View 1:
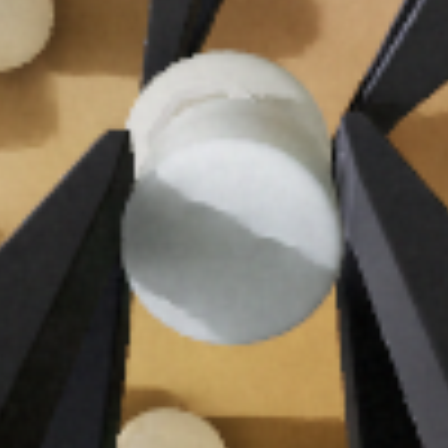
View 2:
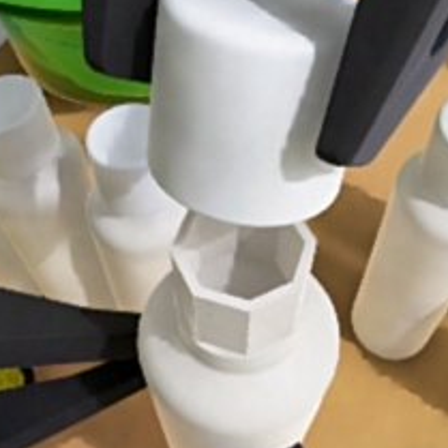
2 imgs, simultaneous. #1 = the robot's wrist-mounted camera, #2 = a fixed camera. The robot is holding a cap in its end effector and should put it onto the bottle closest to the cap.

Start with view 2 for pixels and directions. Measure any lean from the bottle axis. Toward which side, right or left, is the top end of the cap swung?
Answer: right

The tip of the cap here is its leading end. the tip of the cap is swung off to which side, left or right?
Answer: left

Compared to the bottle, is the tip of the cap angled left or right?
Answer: Left.

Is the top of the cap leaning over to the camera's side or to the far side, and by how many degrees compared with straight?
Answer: To the far side, 15 degrees.

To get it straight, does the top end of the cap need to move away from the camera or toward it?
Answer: Toward

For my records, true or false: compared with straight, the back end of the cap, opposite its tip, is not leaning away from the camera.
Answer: False

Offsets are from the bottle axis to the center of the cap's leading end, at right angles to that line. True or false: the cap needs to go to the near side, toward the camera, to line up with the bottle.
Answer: True
